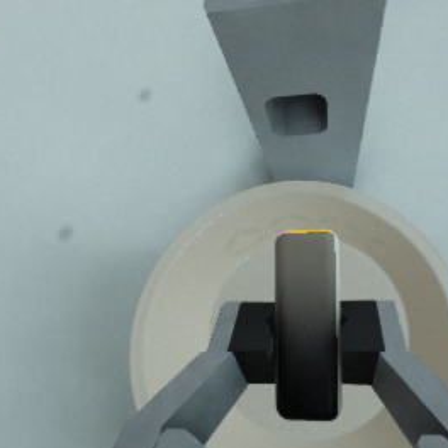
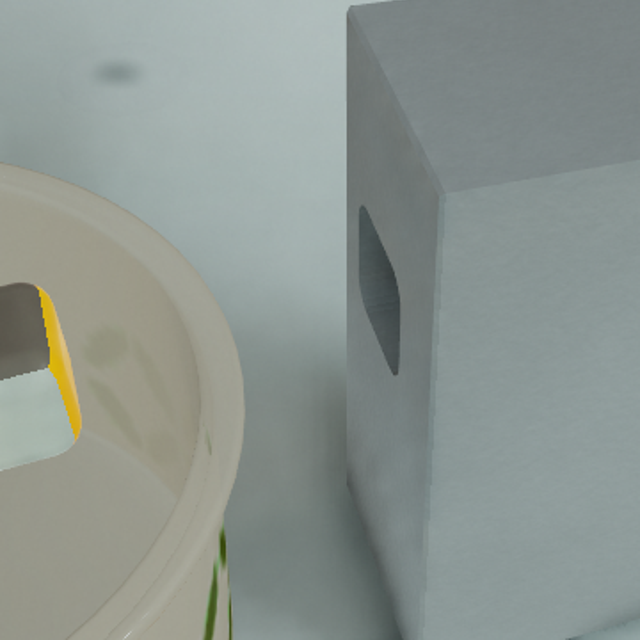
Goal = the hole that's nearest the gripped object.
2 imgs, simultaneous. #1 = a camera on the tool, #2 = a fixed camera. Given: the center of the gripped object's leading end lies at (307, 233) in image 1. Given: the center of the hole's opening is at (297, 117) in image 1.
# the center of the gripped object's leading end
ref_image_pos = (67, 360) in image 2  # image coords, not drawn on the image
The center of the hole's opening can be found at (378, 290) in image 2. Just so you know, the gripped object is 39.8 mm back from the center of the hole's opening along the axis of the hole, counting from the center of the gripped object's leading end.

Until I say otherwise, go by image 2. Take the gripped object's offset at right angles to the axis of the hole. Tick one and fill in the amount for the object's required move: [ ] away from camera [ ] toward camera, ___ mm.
Away from camera, 2 mm
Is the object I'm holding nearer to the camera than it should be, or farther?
It's nearer than it should be.
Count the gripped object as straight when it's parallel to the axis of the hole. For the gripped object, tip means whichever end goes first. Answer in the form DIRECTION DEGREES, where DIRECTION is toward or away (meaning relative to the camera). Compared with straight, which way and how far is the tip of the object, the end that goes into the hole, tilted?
toward 4
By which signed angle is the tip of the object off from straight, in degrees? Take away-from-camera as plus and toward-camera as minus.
-4°
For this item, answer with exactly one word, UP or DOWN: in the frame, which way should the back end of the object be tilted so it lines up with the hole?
UP
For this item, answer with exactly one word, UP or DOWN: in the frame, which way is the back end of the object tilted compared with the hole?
DOWN
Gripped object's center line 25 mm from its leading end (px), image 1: (308, 317)
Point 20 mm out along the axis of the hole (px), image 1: (298, 173)
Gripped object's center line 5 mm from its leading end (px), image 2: (25, 371)
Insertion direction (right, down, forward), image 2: [0.93, -0.17, 0.33]
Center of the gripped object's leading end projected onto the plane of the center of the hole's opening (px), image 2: (384, 299)
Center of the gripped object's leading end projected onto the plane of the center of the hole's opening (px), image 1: (305, 115)
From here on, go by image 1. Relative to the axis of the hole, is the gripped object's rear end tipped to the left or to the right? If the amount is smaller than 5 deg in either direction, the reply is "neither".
neither
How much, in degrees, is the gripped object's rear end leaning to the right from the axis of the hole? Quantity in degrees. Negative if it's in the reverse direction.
0
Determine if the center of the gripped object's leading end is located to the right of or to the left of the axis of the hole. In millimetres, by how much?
2 mm right
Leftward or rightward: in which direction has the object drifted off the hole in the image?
Rightward
